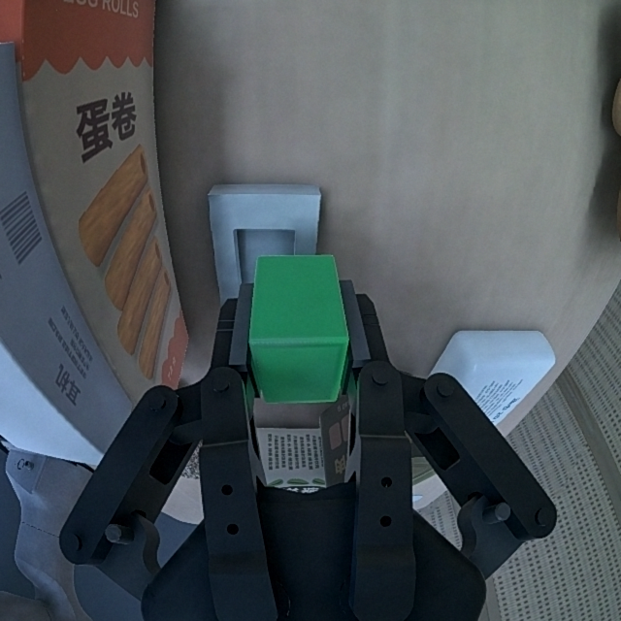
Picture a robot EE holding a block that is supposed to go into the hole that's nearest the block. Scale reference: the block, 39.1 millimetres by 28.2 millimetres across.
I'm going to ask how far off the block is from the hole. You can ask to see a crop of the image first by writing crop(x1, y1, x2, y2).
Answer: crop(140, 100, 460, 420)
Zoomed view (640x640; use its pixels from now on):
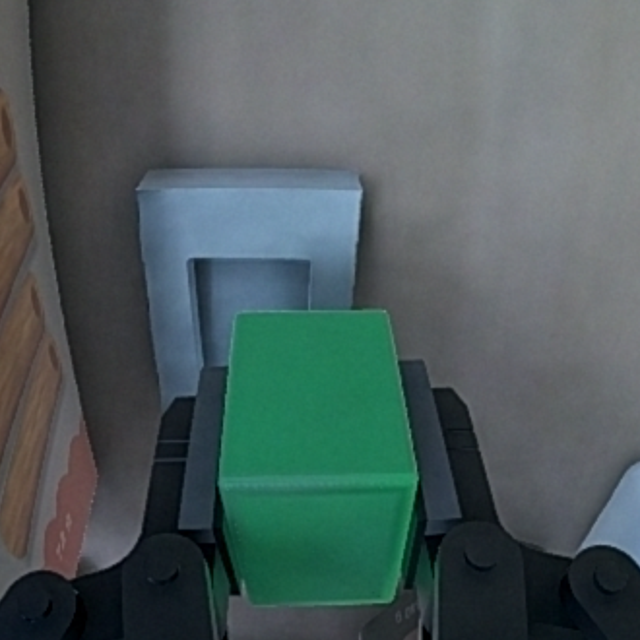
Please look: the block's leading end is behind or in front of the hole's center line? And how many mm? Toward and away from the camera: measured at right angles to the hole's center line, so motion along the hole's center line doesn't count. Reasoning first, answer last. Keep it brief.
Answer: Leading end at (312, 384), hole at (250, 330)
Gap along the axis ≈ 31.3 mm
Pushed straight in, it lands at (308, 305)
Its miss has a component of 25.8 px toward the viewer
Scale that way ≈ 3.45 px/mm
Offset = 25.8 / 3.45 = 7.5 mm
Answer: 7.5 mm in front
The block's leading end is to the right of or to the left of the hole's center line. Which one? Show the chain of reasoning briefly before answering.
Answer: Leading end at (312, 384), hole at (250, 330)
Gap along the axis ≈ 31.3 mm
Pushed straight in, it lands at (308, 305)
Its miss has a component of 57.4 px to the right
Scale that way ≈ 4.07 px/mm
Offset = 57.4 / 4.07 = 14.1 mm
Answer: Right
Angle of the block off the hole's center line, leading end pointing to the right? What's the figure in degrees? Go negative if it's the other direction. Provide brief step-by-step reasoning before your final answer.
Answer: Leading end at (312, 384)
30 mm back along its center line: (317, 506)
If it were straight, that would be at (318, 495)
The difference has a component of 0.1 px to the left
At about 5.92 px/mm, that's 0.1 / 5.92 = 0.0 mm
Its back end leans asin(0.0 / 30) = 0° that way
Answer: 0
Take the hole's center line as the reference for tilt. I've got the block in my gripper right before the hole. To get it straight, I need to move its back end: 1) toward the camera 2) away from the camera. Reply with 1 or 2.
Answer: 1
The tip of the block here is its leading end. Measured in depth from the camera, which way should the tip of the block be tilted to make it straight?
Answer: Away from the camera
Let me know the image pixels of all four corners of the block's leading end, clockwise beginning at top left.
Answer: (234, 309), (388, 305), (375, 445), (250, 449)
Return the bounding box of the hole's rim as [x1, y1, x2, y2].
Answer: [186, 257, 312, 393]
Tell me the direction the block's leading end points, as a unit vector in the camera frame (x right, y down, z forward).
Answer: [-0.06, -0.73, 0.68]
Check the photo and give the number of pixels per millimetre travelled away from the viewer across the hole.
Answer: 3.4
